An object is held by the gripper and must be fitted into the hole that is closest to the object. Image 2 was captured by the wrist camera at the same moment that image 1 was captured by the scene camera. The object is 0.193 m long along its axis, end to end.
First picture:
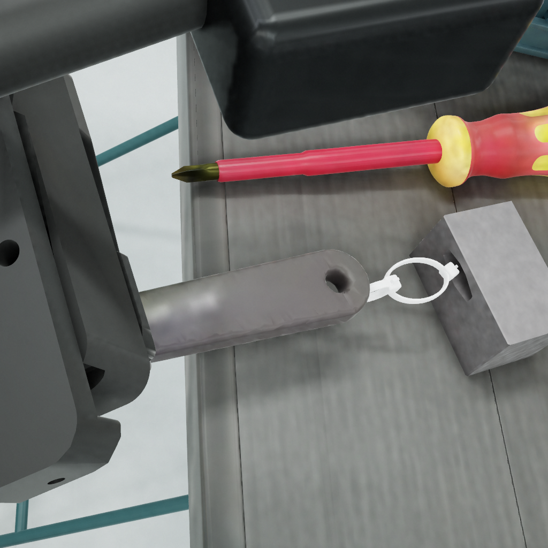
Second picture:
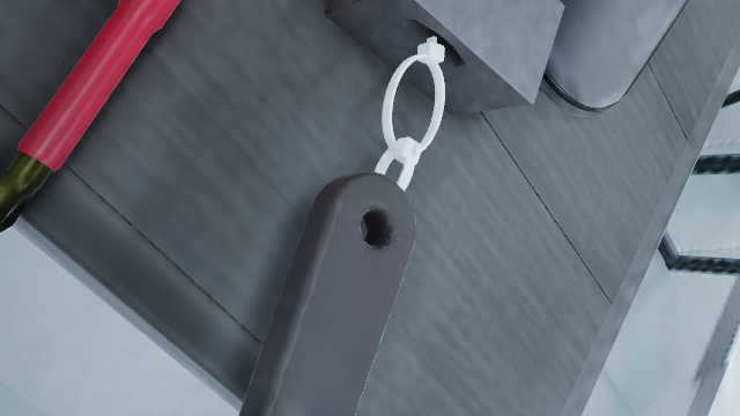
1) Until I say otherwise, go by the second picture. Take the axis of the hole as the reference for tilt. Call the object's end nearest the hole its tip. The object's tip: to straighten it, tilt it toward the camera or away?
Toward, by 2°.
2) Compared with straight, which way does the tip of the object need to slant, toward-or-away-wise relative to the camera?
Toward the camera
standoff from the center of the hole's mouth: 0.1 mm
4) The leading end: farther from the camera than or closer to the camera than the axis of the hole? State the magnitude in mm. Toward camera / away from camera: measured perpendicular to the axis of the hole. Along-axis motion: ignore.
closer, 1.8 mm
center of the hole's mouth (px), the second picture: (434, 44)
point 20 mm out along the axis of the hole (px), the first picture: (406, 288)
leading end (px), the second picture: (435, 40)
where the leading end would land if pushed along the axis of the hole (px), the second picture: (435, 40)
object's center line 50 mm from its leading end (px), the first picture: (326, 301)
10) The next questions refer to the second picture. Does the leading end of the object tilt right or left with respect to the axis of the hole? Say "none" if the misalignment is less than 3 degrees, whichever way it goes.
none
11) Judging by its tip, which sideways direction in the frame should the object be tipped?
Right
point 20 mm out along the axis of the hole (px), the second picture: (406, 121)
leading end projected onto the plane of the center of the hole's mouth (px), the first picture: (457, 270)
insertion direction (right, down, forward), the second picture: [0.34, -0.90, 0.27]
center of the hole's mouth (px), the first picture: (457, 275)
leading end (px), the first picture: (457, 270)
